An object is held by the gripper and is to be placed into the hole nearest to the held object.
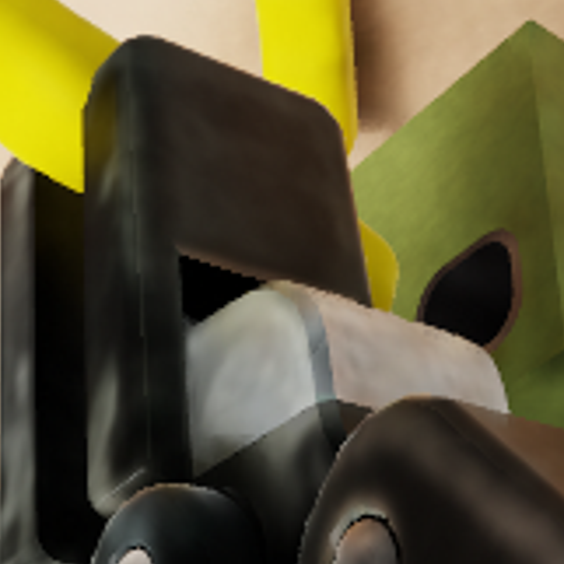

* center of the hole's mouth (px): [466, 306]
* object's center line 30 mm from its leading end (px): [90, 115]
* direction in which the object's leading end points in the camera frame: [0.77, 0.59, 0.24]
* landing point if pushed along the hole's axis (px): [453, 359]
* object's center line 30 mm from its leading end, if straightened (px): [74, 160]
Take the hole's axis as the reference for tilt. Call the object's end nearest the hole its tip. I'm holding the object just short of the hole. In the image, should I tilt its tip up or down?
Up
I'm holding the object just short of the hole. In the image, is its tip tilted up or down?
Down
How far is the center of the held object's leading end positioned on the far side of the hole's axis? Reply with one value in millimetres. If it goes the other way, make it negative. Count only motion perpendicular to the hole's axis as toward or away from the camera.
-2.0
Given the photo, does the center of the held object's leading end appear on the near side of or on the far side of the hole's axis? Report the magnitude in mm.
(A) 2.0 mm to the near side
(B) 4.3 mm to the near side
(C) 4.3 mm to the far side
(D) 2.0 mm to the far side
A
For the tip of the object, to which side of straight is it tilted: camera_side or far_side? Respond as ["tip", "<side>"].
["tip", "camera_side"]
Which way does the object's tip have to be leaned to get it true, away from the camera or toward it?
Away
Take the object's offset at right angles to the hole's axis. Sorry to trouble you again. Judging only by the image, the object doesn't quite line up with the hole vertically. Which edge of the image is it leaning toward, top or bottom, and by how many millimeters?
Bottom, 4.7 mm
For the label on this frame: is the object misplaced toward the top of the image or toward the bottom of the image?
Bottom
